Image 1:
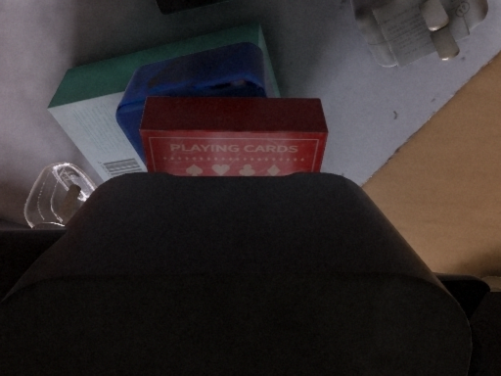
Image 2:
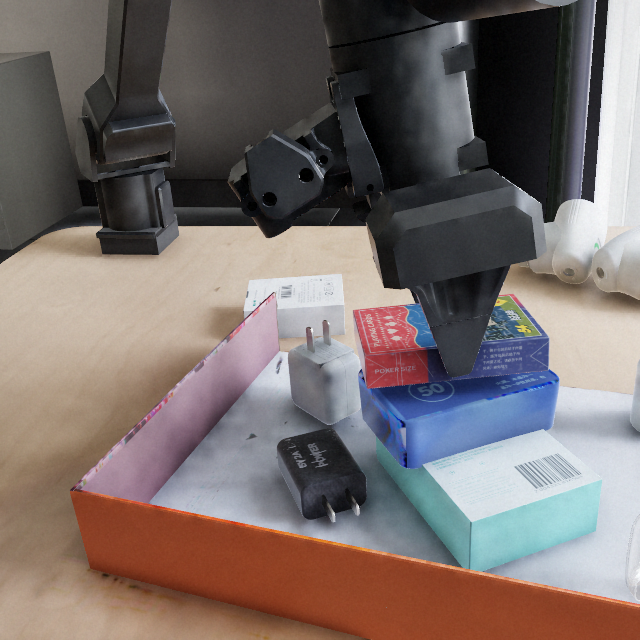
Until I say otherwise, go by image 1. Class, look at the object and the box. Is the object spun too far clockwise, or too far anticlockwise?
clockwise
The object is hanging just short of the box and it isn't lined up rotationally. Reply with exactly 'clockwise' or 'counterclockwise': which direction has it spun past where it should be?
clockwise
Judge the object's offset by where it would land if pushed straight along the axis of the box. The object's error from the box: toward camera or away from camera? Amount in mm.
Toward camera, 5.0 mm.
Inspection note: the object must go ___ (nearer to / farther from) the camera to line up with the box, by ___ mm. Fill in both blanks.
Farther from, 5.0 mm
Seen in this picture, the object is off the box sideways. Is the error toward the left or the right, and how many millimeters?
Toward the right, 5.9 mm
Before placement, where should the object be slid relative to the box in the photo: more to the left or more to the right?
It should be slid more to the left.
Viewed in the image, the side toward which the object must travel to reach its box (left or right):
Left
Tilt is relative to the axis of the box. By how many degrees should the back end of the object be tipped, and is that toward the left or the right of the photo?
3.1°, toward the left.
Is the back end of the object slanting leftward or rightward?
It slants rightward.
